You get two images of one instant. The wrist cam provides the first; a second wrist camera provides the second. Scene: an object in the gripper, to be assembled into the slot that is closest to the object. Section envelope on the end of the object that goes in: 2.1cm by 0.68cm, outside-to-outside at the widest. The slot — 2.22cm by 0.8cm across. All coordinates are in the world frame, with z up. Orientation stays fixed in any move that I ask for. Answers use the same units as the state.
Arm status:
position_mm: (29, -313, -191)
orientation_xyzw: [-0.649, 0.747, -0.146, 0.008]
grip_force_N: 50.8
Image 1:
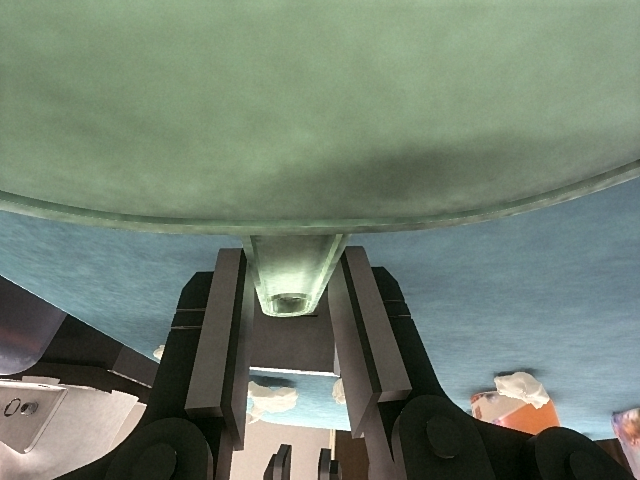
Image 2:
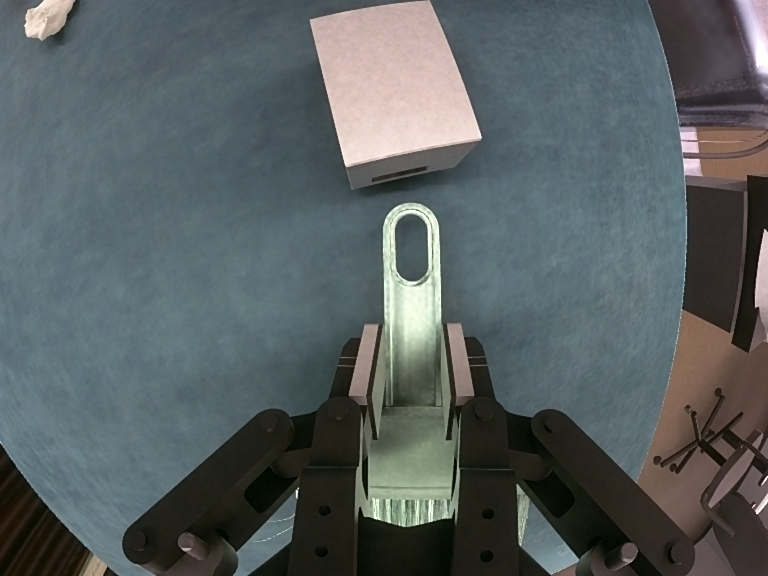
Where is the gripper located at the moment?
(29, -313, -191)
